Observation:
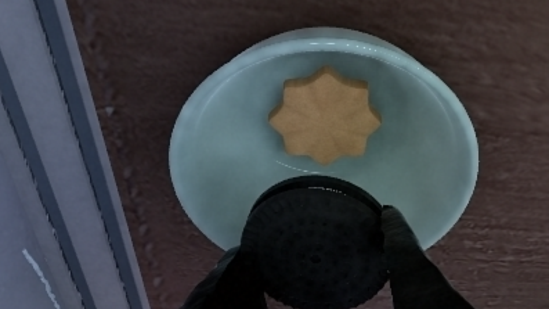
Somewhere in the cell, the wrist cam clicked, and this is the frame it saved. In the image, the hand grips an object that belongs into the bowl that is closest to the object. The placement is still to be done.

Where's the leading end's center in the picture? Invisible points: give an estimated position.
(319, 235)

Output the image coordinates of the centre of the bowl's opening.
(324, 181)

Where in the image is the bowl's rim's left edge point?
(178, 178)

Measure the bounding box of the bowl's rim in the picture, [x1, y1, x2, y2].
[177, 50, 469, 275]

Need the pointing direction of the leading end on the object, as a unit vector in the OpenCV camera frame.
[0.09, -0.51, 0.86]

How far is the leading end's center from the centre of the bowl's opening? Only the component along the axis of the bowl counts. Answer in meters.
0.025 m

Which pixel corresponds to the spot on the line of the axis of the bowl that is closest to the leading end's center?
(323, 234)

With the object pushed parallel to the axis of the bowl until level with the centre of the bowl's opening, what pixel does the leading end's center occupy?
(321, 181)

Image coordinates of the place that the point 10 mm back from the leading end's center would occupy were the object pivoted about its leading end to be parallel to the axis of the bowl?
(319, 260)

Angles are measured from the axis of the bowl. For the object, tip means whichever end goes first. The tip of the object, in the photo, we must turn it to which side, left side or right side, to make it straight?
left

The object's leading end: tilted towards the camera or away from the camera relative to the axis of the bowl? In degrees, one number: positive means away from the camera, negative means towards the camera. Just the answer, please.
+7

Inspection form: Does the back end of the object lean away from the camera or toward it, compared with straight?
The back end leans 7° toward the camera.

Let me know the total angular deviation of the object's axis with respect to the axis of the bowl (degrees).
9
